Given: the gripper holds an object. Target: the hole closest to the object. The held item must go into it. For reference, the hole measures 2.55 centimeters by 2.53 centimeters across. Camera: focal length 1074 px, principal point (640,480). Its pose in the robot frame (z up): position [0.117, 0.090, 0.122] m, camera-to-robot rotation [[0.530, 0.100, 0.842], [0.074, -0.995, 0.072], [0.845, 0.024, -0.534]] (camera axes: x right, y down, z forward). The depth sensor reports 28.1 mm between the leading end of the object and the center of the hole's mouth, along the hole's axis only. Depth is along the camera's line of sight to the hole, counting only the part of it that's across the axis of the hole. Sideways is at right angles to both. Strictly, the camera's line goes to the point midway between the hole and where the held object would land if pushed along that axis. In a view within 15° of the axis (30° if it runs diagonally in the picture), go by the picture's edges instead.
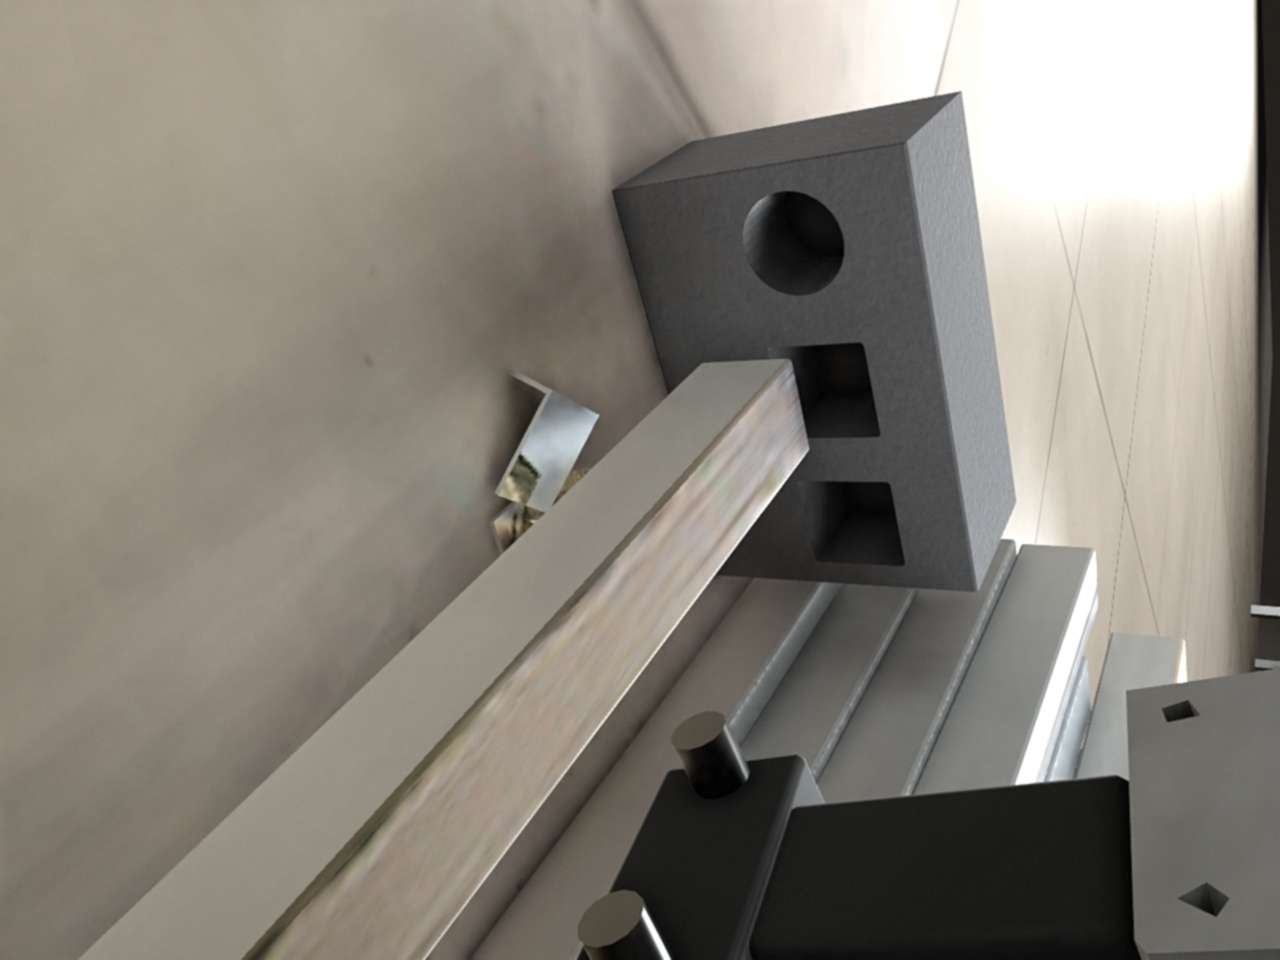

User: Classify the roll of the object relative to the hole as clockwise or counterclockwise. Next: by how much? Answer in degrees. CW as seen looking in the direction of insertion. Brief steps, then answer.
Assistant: Across its leading end, its midline runs from (744,360) to (764,451)
Matched to the hole, that would run from (743,360) to (764,451)
So it's rolled about 1° clockwise
Final answer: clockwise, 1°
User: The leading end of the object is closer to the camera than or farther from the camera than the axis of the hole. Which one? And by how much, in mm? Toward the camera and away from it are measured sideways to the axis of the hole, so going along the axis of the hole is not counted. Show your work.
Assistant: Leading end at (754,407), hole at (823,392)
Gap along the axis ≈ 28.1 mm
Pushed straight in, it lands at (799,355)
Its miss has a component of 13.1 px closer to the camera
Scale that way ≈ 3.44 px/mm
Offset = 13.1 / 3.44 = 3.8 mm
Final answer: closer, 3.8 mm
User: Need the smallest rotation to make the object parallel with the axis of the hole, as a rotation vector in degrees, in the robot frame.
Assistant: [0, -1, 1]
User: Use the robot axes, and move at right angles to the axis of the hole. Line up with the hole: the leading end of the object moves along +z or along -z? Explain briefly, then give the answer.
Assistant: Move right ≈ 10.3 mm, along [0.42, -0.59, 0.69]
Move farther from the camera ≈ 3.8 mm, along [0.40, -0.56, -0.72]
z: 10.3 × 0.69 + 3.8 × -0.72 = 4.4 mm
Final answer: +z
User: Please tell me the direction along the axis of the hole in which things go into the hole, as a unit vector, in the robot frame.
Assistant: [0.81, 0.58, 0.00]
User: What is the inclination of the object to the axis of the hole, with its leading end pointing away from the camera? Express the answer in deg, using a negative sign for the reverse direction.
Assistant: 1
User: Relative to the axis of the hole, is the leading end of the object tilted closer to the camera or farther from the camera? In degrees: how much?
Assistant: farther, 1°
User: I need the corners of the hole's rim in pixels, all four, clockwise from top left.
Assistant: (766,348), (863,342), (881,437), (787,438)
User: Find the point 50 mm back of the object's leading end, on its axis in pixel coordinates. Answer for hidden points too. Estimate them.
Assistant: (654,519)
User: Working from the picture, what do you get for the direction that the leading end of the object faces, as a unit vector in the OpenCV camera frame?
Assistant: [0.47, -0.48, 0.74]
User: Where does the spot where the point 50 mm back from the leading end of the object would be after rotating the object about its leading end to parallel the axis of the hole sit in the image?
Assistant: (652,523)
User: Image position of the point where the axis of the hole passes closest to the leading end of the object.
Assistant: (780,446)
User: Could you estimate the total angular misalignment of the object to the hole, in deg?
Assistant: 1°
